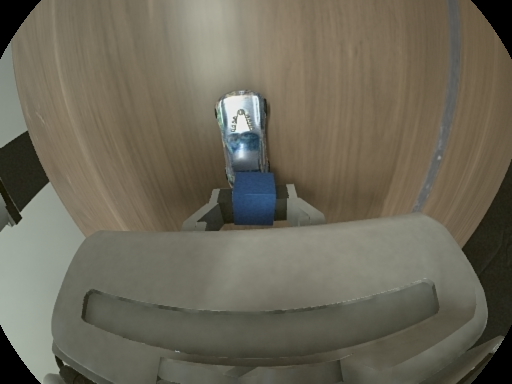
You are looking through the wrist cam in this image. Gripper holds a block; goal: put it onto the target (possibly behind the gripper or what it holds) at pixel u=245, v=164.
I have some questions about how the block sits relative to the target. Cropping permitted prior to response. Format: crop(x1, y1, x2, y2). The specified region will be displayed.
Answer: crop(180, 120, 280, 220)
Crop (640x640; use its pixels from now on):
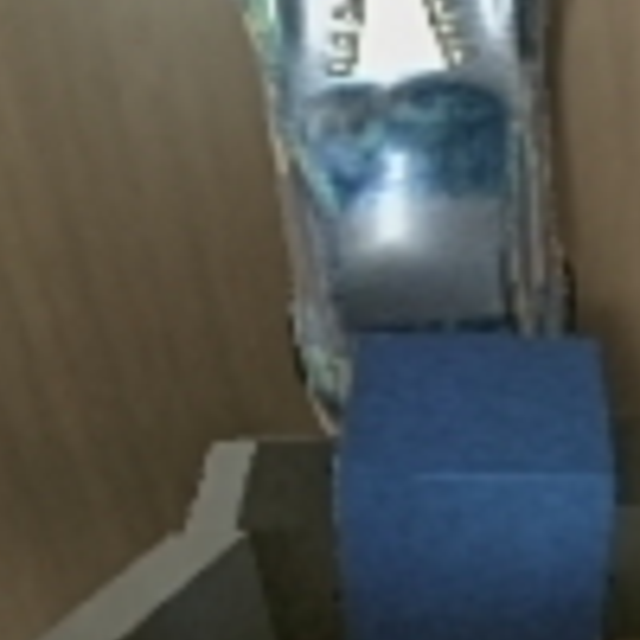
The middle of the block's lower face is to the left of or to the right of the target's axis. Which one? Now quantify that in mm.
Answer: 6.5 mm right
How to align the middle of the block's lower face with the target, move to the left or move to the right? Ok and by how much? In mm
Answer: 6.5 mm left
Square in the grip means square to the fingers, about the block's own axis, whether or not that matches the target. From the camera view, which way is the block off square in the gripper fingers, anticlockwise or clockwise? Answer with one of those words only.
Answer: clockwise
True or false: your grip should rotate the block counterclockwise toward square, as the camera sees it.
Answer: True
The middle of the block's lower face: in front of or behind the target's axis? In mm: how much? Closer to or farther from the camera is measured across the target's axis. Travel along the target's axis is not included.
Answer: 16.5 mm behind
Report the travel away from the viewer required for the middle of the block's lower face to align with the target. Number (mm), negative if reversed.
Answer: -16.5
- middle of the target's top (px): [418, 281]
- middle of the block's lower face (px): [475, 431]
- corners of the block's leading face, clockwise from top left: [356, 330], [597, 334], [582, 522], [364, 519]
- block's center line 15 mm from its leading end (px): [473, 518]
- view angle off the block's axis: 35°
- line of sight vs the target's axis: 28°
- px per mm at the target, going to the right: 9.7
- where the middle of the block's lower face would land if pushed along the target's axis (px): [475, 416]
